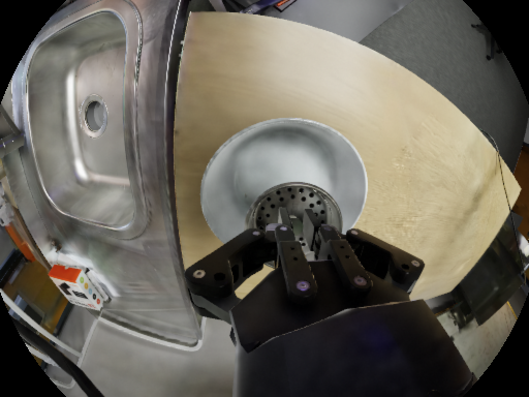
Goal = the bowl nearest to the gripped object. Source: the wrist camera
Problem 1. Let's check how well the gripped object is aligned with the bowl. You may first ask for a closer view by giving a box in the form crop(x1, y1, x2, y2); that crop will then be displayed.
crop(130, 30, 410, 310)
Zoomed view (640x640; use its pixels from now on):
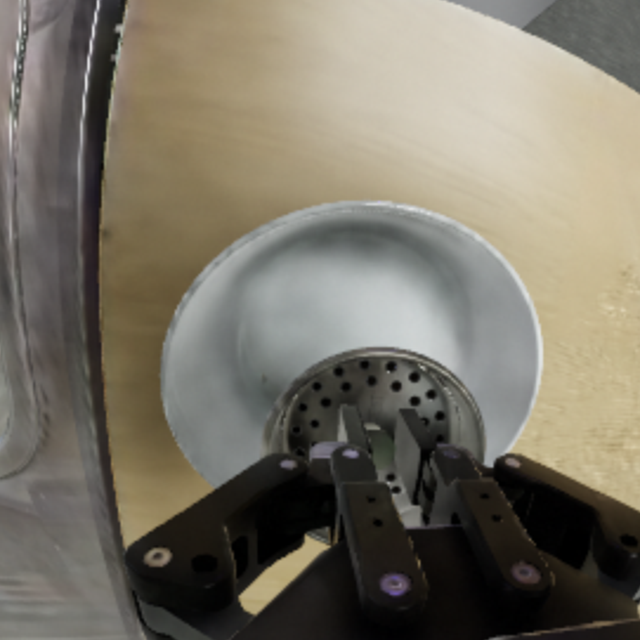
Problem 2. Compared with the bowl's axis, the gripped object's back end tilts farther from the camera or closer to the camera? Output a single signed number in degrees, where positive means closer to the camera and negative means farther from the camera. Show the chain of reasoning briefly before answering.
Leading end at [369, 433]
20 mm back along its center line: [374, 458]
If it were straight, that would be at [376, 467]
The difference has a component of 9.2 px closer to the camera
At about 2.05 px/mm, that's 9.2 / 2.05 = 4.5 mm
Its back end leans asin(4.5 / 20) = 13° that way, so its leading end points farther from the camera
=> 13
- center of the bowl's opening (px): [359, 403]
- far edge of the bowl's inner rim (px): [385, 525]
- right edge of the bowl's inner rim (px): [538, 363]
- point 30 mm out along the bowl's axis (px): [368, 446]
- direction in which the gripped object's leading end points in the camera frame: [0.04, -0.33, 0.94]
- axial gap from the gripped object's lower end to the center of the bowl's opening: 25.7 mm
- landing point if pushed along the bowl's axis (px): [361, 398]
